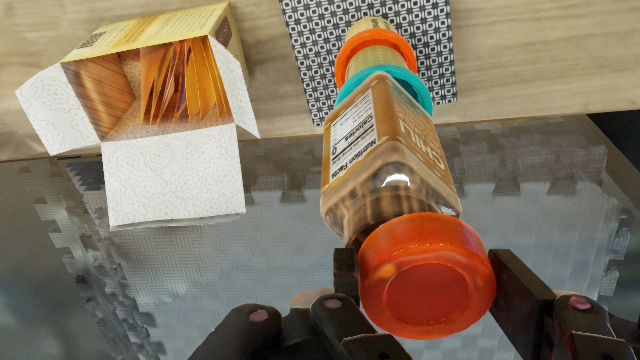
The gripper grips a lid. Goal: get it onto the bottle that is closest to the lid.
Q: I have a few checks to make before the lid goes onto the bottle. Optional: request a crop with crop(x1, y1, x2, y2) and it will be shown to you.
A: crop(290, 110, 540, 360)
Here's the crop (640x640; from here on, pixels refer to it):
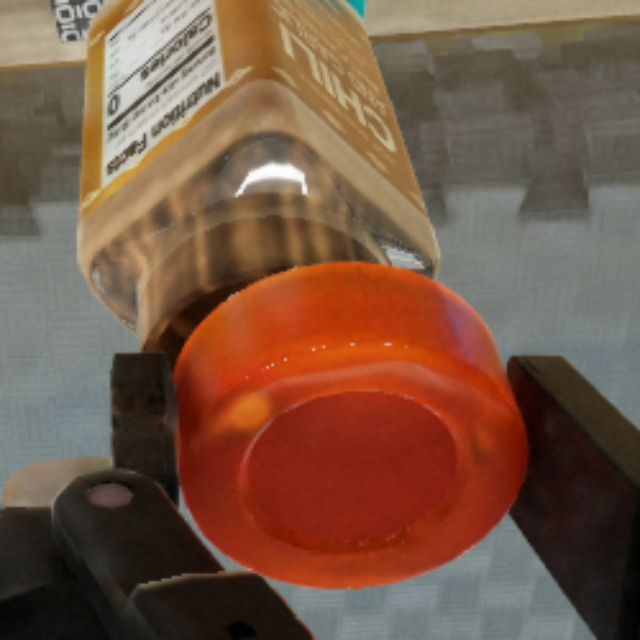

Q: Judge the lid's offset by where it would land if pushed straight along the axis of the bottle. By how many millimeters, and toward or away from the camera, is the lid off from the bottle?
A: 3 mm away from the camera.

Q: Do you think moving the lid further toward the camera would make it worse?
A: No

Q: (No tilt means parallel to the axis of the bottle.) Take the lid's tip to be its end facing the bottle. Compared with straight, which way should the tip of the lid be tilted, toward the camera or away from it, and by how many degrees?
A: Toward the camera, 1.7°

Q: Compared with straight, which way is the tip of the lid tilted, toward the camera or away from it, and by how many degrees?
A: Away from the camera, 1.7°

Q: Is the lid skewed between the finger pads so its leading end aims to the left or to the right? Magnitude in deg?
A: right, 0.3°

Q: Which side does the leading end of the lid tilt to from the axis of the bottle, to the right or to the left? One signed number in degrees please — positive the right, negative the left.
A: -1.5

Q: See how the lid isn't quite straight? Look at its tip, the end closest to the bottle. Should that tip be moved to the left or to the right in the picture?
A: Right

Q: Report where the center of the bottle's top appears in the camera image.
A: (272, 374)

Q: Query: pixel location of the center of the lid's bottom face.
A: (333, 393)

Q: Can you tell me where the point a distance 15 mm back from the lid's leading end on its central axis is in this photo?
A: (352, 474)

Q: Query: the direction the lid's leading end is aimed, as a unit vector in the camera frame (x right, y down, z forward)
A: [0.01, -0.54, 0.84]

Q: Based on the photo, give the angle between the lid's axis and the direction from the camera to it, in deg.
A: 43.2°

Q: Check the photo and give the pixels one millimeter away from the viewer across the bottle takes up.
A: 5.4

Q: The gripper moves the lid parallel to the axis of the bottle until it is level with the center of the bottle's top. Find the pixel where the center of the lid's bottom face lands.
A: (331, 380)
